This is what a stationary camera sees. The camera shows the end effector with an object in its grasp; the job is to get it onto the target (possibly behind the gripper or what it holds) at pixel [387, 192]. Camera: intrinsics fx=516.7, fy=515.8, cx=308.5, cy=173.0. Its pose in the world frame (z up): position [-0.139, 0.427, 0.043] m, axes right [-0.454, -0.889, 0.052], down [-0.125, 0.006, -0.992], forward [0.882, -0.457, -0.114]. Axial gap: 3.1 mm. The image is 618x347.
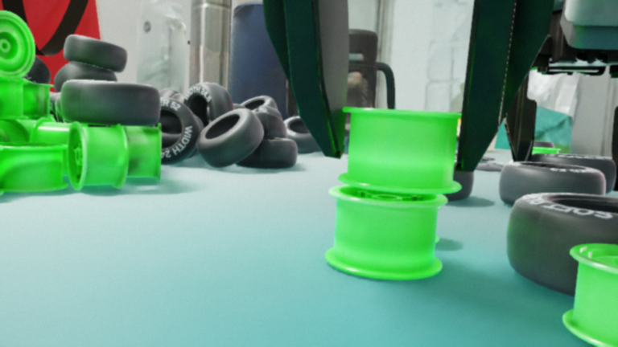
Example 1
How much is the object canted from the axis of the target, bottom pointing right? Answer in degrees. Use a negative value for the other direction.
0
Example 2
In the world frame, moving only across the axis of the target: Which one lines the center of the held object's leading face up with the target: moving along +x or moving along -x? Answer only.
+x
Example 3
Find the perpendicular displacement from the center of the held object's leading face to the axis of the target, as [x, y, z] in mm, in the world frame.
[4.6, 0.2, 0.0]
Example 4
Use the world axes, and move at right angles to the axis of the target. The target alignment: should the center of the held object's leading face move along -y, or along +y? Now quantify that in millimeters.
+y, 0.2 mm
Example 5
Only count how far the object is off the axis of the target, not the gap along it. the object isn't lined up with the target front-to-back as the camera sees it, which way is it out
forward, toward the camera
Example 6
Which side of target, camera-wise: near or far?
Near.
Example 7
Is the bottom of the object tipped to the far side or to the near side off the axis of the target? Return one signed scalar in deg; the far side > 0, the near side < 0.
1
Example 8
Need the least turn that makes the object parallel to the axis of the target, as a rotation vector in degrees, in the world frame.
[0, 1, 0]
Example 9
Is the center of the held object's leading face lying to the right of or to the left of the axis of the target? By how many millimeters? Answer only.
right, 2.9 mm
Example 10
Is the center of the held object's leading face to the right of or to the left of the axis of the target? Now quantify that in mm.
right, 2.9 mm
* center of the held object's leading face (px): (398,184)
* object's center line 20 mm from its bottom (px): (403,112)
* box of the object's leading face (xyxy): [338, 175, 460, 194]
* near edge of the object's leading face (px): (398,193)
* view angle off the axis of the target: 82°
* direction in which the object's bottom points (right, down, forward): [-0.05, 0.99, 0.13]
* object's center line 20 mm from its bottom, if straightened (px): (403,112)
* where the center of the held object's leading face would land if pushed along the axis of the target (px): (397,195)
